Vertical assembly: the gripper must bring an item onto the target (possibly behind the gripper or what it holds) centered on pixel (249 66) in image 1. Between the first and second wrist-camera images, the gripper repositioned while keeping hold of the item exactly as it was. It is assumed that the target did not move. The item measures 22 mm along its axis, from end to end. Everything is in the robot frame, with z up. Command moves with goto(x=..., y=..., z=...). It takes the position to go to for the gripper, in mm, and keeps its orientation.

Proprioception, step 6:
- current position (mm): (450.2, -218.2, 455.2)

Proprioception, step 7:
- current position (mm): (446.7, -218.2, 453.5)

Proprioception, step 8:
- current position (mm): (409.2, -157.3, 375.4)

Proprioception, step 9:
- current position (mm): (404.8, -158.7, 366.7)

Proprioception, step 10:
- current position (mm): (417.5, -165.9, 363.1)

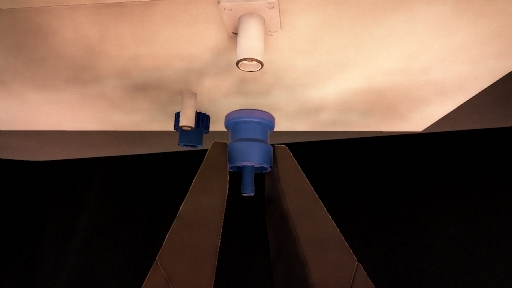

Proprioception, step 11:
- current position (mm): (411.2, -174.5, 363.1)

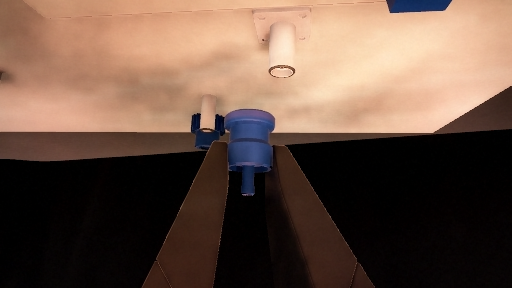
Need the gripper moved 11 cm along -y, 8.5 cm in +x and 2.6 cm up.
goto(x=496.2, y=-284.5, z=389.1)
